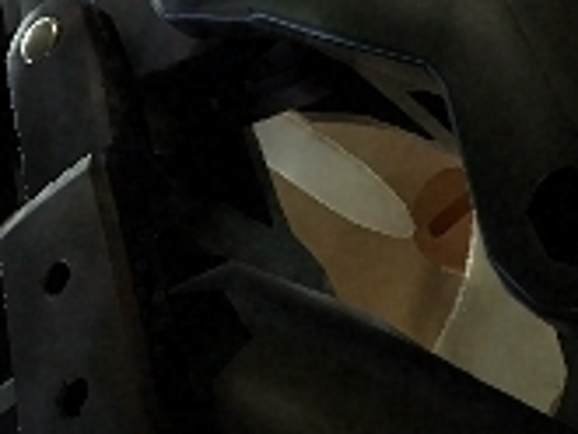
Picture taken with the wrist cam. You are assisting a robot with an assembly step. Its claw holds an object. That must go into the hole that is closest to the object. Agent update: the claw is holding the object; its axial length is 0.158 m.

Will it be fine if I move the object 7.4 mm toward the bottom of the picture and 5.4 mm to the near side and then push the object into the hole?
No. That move goes the wrong way. Tilt the object's tail end 7 deg toward the bottom of the picture and 4 deg to the far side, pivoting on its leading end. Move the object 7.4 mm toward the top of the picture and 5.4 mm to the near side. Then slide it straight in.
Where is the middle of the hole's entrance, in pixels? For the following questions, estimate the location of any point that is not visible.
(451, 215)
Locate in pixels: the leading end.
(410, 232)
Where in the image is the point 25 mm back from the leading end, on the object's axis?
(352, 190)
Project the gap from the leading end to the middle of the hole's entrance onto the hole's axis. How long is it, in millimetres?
4.4 mm
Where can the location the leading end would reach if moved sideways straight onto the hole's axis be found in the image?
(440, 209)
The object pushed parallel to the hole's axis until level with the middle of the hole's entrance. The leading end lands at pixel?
(422, 237)
